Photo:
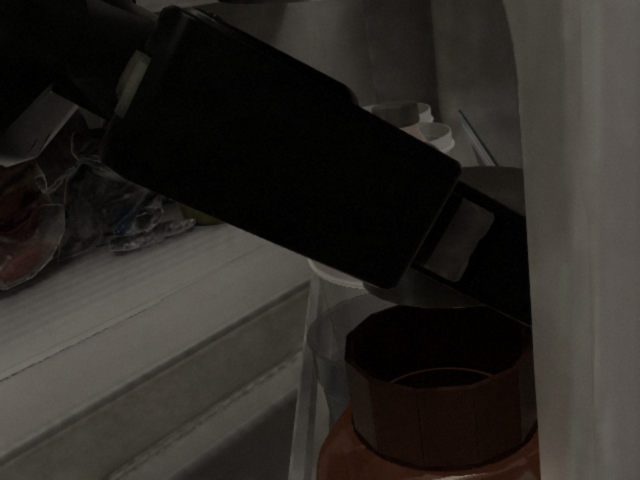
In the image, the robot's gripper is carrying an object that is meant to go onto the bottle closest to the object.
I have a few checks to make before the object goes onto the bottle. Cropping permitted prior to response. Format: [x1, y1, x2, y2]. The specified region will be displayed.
[270, 110, 640, 480]
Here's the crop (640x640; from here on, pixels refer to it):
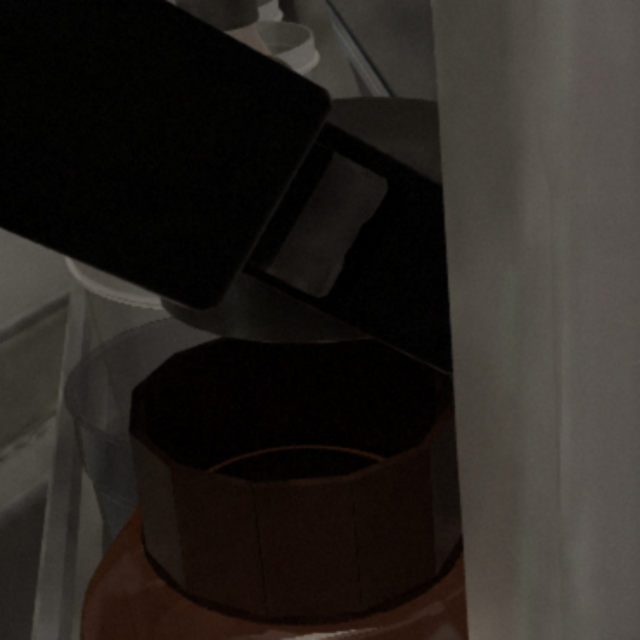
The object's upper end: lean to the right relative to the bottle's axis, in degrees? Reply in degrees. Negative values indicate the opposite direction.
-1.4
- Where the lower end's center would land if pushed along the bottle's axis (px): (332,327)
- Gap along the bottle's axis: 9 mm
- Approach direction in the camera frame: [0.13, 0.93, 0.34]
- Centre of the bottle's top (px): (288,395)
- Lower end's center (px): (328,276)
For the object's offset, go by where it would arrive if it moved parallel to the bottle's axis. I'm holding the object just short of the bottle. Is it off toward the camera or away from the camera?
It's off away from the camera.
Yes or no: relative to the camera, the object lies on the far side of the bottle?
Yes
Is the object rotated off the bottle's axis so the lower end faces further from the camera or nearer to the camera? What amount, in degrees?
Nearer, 3.6°
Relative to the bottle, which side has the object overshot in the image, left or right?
Right
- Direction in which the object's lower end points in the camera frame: [0.15, 0.95, 0.28]
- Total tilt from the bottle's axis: 3.9°
